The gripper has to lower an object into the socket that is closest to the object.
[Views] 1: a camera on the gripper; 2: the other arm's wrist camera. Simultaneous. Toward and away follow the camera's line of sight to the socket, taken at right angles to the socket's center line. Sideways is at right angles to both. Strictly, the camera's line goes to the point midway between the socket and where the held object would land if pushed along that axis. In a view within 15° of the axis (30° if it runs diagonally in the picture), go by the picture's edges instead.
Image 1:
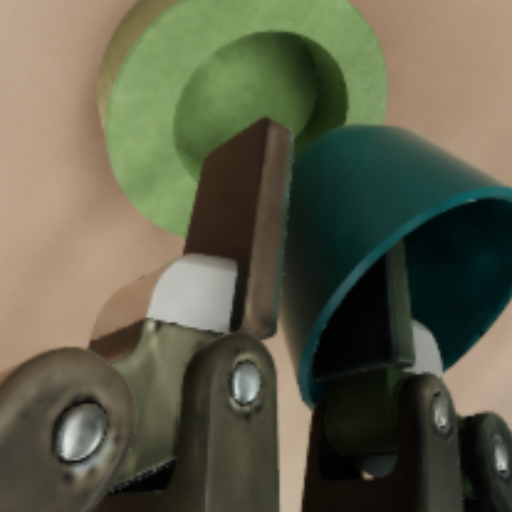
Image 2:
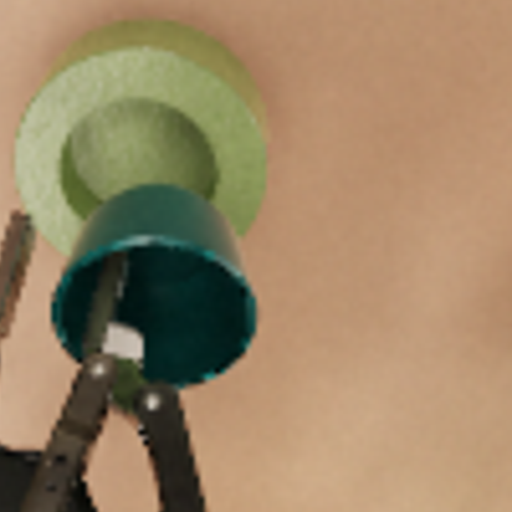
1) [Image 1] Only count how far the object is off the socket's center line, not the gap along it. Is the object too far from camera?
Yes

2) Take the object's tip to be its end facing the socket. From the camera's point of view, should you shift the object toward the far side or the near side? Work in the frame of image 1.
The near side

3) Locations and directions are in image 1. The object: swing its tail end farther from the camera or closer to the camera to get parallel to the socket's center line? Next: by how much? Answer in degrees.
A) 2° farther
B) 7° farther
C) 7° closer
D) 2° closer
C

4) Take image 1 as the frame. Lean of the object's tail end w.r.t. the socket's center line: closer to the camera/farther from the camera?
Farther
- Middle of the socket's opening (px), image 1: (269, 119)
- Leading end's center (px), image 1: (338, 189)
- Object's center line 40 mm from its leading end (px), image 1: (421, 293)
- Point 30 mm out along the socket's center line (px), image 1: (307, 158)
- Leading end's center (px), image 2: (158, 235)
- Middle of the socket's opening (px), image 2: (137, 175)
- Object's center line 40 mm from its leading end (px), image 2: (153, 311)
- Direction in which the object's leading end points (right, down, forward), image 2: [0.09, -0.71, 0.70]
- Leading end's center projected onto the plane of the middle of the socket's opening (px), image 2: (167, 189)
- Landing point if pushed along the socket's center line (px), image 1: (291, 141)
